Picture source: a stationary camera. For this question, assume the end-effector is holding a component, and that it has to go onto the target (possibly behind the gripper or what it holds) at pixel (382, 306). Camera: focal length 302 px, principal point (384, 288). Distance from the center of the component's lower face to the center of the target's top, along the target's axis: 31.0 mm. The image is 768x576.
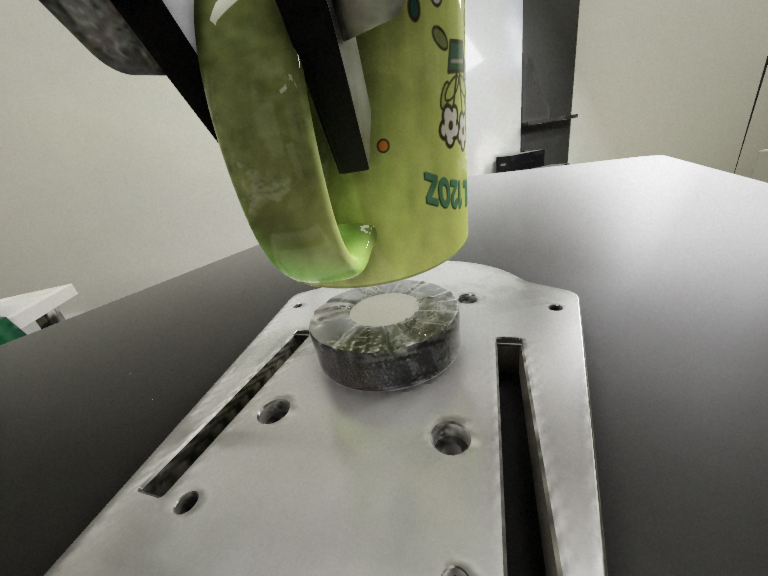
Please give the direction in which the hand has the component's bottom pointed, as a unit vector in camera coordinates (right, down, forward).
[0.15, 0.84, 0.52]
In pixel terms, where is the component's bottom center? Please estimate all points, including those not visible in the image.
(373, 240)
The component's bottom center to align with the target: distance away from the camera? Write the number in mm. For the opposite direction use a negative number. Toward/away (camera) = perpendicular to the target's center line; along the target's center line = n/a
-8.4
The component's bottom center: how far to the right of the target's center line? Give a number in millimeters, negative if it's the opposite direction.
0.9
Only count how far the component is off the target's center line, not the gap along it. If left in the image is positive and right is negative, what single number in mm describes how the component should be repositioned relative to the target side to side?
+0.9 mm
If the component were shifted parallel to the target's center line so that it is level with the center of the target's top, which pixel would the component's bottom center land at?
(383, 299)
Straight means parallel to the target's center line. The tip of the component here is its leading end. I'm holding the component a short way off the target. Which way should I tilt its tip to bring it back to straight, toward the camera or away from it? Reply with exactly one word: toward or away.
toward
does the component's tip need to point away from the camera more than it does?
no
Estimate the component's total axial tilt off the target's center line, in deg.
8
